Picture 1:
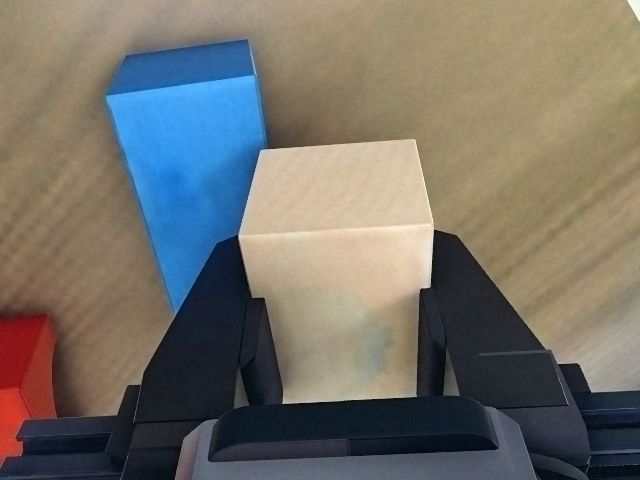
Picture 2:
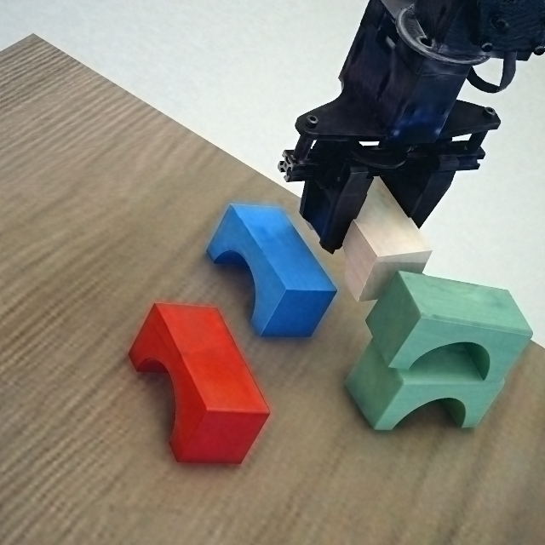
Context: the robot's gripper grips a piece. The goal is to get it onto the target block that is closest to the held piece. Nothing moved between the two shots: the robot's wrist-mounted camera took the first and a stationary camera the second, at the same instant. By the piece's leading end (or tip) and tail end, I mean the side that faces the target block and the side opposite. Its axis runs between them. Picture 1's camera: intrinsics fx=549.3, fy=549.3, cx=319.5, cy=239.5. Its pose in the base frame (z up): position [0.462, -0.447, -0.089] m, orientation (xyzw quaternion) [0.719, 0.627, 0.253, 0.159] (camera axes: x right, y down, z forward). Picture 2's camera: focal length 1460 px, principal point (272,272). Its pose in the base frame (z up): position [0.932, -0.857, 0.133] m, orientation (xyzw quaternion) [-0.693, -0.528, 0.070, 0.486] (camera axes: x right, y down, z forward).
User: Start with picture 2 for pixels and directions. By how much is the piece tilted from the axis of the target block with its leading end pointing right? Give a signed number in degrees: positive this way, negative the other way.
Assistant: 5
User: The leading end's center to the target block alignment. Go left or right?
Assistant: Left
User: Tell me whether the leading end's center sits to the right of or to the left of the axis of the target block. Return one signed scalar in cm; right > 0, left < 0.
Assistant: 2.88
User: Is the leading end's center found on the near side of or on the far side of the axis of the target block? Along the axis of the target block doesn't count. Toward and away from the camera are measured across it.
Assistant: Far side
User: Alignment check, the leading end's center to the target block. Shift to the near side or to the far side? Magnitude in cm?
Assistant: Near side, 1.10 cm
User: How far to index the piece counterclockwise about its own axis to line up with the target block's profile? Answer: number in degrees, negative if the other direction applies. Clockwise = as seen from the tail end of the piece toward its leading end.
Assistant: 0
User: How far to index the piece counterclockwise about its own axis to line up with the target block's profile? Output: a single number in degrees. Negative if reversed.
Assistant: 0
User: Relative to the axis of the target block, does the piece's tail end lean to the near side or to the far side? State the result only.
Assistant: Near side
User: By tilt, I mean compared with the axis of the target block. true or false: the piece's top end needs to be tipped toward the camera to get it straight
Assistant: false
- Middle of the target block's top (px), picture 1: (211,214)
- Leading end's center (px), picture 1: (346,264)
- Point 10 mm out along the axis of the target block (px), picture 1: (211,238)
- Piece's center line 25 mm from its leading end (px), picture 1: (348,349)
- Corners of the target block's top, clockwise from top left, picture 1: (102,94), (258,73), (292,303), (175,324)
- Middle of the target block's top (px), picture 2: (283,246)
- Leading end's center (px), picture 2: (353,251)
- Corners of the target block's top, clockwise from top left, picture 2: (229,202), (281,206), (339,291), (285,289)
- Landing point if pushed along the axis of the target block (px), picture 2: (344,267)
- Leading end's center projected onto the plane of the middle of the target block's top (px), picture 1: (338,241)
